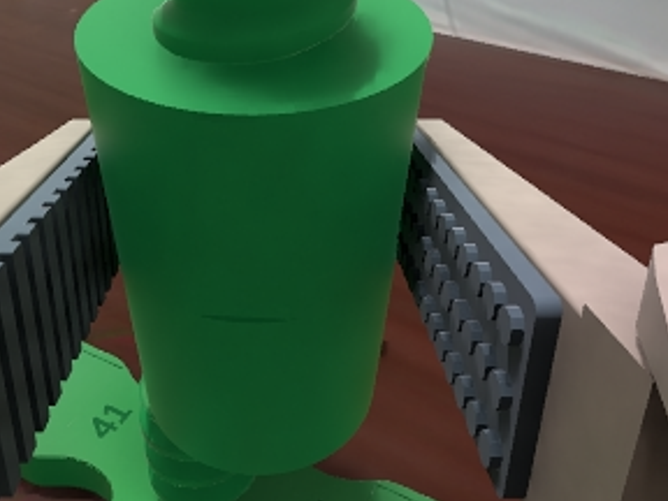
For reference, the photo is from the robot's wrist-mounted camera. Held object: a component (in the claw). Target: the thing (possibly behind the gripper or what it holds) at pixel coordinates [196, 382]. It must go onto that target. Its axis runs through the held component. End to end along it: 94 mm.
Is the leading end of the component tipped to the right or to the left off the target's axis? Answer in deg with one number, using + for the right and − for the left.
+1
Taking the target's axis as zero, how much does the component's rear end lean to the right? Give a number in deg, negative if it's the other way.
-1
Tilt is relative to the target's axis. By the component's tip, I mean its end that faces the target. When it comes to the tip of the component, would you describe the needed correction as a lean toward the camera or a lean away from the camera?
Toward
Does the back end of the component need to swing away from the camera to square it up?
Yes
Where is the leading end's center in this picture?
[260, 371]
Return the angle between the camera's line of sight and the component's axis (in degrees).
38°
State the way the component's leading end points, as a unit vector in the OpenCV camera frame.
[0.00, 0.74, 0.67]
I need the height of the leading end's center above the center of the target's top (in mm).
2.9 mm
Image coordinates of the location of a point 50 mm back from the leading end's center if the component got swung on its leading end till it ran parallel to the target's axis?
[259, 128]
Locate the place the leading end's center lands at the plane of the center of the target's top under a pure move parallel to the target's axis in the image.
[260, 381]
